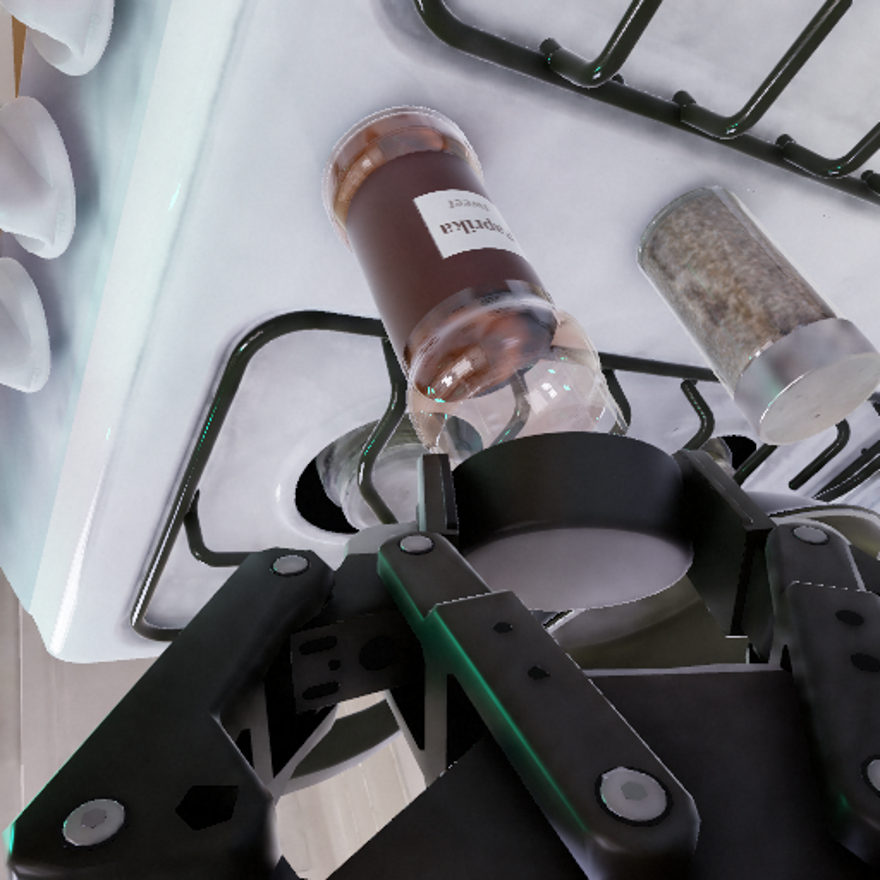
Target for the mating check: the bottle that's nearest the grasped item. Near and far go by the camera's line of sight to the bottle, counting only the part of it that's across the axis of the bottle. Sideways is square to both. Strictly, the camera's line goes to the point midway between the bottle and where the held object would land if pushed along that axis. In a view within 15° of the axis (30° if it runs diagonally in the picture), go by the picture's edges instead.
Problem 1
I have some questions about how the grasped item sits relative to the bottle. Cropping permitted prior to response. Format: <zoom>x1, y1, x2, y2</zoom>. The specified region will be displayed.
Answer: <zoom>370, 250, 760, 640</zoom>
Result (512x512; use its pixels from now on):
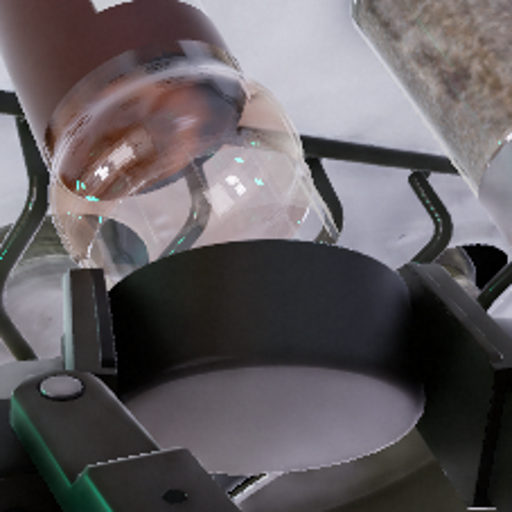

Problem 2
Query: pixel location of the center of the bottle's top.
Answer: (225, 281)

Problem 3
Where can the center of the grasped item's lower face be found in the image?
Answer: (251, 315)

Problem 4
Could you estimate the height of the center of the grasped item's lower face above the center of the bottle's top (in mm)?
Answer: 13 mm

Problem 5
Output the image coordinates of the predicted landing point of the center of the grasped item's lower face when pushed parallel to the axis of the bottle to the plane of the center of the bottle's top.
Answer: (219, 253)

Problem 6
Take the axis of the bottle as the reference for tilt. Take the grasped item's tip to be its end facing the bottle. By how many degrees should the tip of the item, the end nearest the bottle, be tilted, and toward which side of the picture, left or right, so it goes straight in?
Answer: 20° to the left

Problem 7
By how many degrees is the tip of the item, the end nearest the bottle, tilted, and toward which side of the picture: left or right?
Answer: 20° to the right

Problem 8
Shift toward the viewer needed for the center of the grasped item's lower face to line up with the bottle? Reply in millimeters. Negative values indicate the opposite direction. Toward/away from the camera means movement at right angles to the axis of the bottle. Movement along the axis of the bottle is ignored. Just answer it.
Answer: -9

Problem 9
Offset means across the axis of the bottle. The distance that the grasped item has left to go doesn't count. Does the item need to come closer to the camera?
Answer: No.

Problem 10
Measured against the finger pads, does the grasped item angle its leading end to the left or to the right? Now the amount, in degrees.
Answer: Right, 2 degrees
